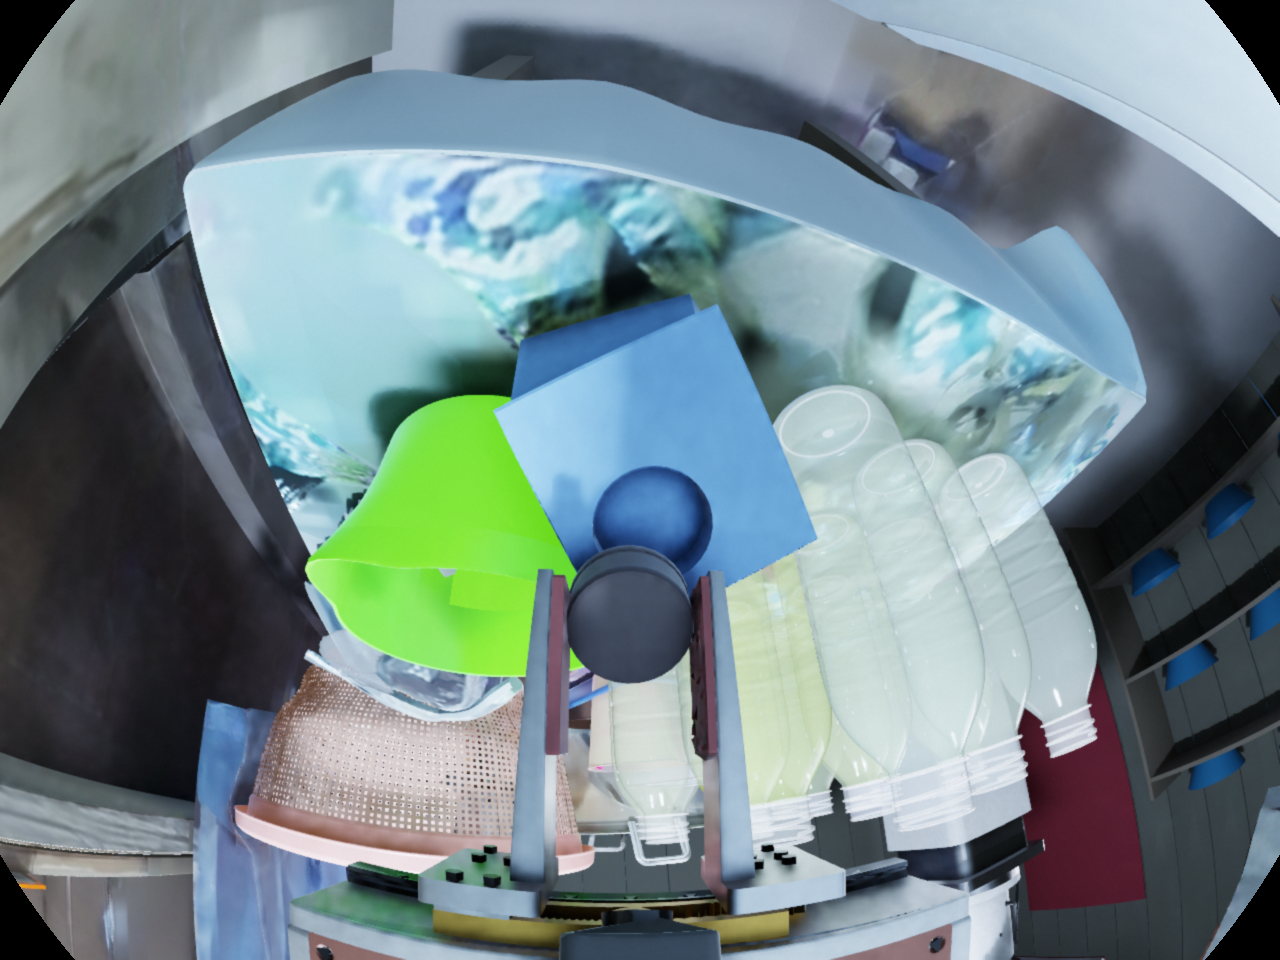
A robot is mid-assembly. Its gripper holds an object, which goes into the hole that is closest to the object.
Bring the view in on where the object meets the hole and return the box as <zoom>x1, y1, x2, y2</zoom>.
<zoom>460, 380, 880, 800</zoom>
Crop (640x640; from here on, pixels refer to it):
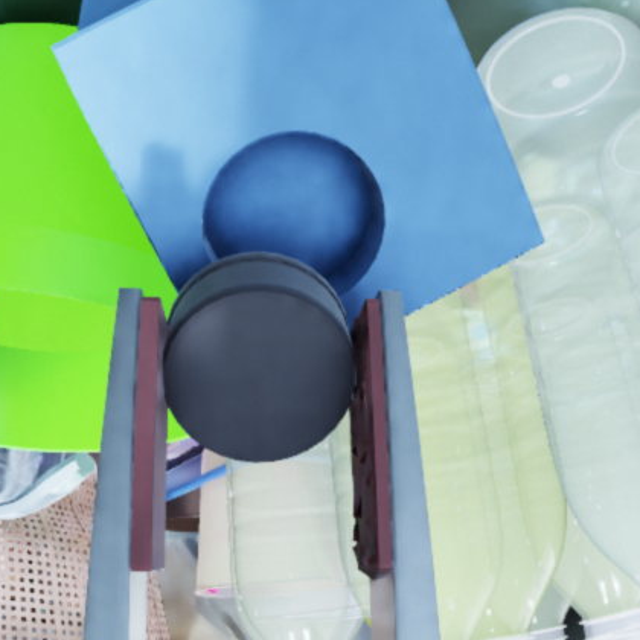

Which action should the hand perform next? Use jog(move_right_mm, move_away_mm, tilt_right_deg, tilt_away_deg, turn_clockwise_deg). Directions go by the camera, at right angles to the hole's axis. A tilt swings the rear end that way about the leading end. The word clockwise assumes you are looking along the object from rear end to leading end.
jog(13.1, -17.4, 3, 1, 0)

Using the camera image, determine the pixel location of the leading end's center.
(257,336)

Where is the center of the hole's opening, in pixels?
(294,223)

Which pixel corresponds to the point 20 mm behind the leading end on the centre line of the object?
(259,382)

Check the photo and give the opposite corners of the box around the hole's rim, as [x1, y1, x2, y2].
[202, 131, 384, 309]

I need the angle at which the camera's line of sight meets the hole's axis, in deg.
15°

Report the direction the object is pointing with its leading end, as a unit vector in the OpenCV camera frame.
[-0.04, -0.14, 0.99]

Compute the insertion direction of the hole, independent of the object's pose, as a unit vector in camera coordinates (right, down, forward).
[-0.09, -0.14, 0.99]

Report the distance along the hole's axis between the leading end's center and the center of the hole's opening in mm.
Can't tell exactly when looking along the axis: about 0 to 9 mm. A look from the side would settle it.

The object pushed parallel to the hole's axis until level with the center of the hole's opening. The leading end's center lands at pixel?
(255,327)

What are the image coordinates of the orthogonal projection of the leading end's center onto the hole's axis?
(297,229)
